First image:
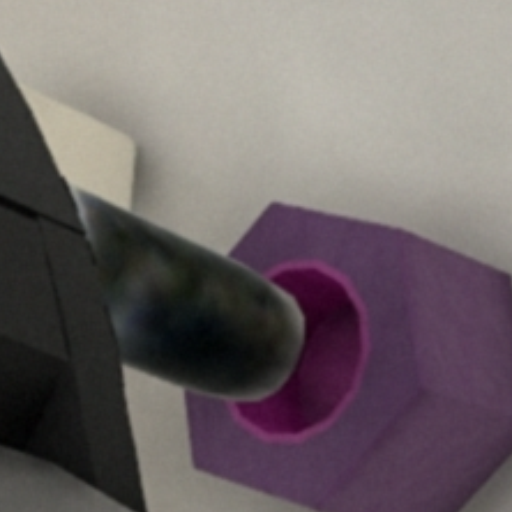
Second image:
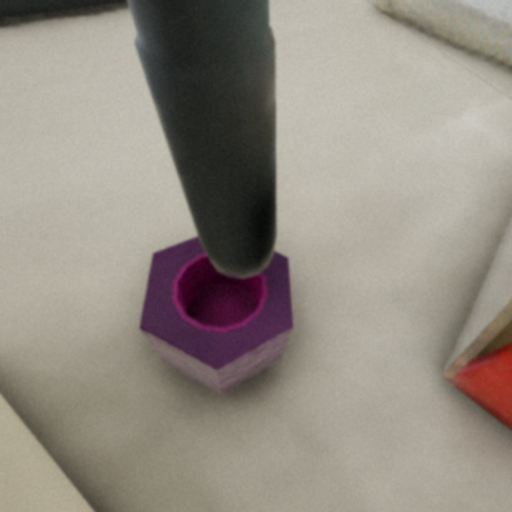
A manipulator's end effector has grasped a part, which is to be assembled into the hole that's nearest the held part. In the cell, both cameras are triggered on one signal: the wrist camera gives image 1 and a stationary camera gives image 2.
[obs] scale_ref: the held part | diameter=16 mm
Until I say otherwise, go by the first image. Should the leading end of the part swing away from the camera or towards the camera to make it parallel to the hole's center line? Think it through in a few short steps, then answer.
Leading end at (263, 347)
20 mm back along its center line: (146, 296)
If it were straight, that would be at (152, 312)
The difference has a component of 11.0 px away from the camera
At about 6.56 px/mm, that's 11.0 / 6.56 = 1.7 mm
Its tail end leans asin(1.7 / 20) = 5° that way, so its leading end points towards the camera
So: away
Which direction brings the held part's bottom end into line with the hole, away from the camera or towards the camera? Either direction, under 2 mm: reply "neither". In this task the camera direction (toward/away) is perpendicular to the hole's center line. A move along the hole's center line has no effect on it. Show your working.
The first image: leading end at (263, 347), hole at (291, 350)
The second image: leading end at (242, 254), hole at (221, 288)
Let g be the gap along the axis, d the offset away from the first image's camera, and s the offset downward in the first image
s ≈ 0.6 mm
In the first image it looks 3.3 mm out along the axis: 0.63 g + 0.78 d = 3.3
In the second image it looks 5.3 mm across the axis (right is positive): -0.93 d + 0.37 s = 5.3
Solving: g = 12.0 mm, d = -5.5 mm
So: away
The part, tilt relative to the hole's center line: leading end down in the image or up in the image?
down
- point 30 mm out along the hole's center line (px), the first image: (132, 300)
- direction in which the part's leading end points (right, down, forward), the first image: [0.67, 0.30, 0.68]
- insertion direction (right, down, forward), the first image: [0.64, 0.21, 0.74]
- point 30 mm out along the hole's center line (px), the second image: (213, 204)
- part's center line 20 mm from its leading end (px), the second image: (230, 186)
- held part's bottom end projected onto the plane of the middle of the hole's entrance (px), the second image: (241, 281)
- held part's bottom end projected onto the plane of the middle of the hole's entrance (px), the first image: (322, 365)
